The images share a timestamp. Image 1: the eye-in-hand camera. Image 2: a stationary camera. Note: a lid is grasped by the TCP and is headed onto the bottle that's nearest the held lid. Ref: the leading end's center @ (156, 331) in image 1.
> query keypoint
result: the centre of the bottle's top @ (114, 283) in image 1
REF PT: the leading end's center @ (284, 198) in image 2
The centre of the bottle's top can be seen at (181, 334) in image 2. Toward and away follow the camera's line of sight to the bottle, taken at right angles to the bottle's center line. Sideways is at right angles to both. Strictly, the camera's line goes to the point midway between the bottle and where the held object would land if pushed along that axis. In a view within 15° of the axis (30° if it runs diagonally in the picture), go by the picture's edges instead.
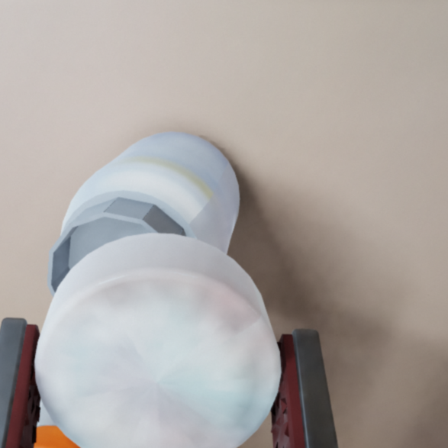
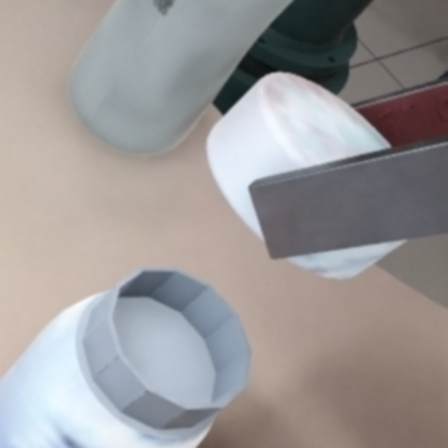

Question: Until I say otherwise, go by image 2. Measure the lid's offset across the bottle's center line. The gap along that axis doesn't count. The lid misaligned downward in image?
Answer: No
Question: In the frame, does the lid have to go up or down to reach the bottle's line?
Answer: It has to go down in the frame.
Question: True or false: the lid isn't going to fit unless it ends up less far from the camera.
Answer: True
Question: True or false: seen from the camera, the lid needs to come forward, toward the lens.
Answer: True
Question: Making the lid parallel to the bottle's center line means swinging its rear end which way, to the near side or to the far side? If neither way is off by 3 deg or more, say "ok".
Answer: near side
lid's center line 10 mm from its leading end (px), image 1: (156, 355)
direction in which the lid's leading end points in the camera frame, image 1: [0.05, -0.47, 0.88]
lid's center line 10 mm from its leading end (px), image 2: (314, 173)
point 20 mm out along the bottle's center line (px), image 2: (222, 301)
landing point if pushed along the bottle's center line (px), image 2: (198, 276)
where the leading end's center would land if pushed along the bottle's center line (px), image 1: (185, 268)
